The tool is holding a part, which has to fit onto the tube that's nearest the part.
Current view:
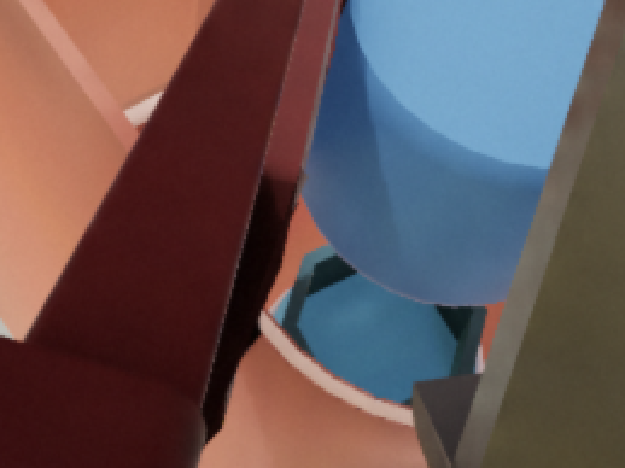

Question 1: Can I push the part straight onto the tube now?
Not yet. Swing the part's back end 4° left and 9° towards the camera, pivoting on its bottom. Shift the part 2.4 mm towards the camera. Then guide it straight on.

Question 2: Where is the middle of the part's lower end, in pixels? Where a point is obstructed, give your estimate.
(433, 188)

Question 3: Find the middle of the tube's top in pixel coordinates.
(386, 317)

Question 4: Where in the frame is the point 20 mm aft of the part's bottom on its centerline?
(509, 39)

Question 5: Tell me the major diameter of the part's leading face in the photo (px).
292 px

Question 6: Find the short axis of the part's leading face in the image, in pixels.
223 px

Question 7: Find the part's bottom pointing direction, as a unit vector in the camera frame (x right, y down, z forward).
[-0.28, 0.60, 0.75]

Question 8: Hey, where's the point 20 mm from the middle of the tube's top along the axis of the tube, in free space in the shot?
(420, 225)

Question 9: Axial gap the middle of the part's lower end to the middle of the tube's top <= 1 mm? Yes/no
no

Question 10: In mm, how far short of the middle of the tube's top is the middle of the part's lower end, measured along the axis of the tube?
22.9 mm

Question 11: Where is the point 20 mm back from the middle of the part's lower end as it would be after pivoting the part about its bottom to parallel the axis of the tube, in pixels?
(480, 62)

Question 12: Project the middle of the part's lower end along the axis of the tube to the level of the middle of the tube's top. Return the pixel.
(393, 297)
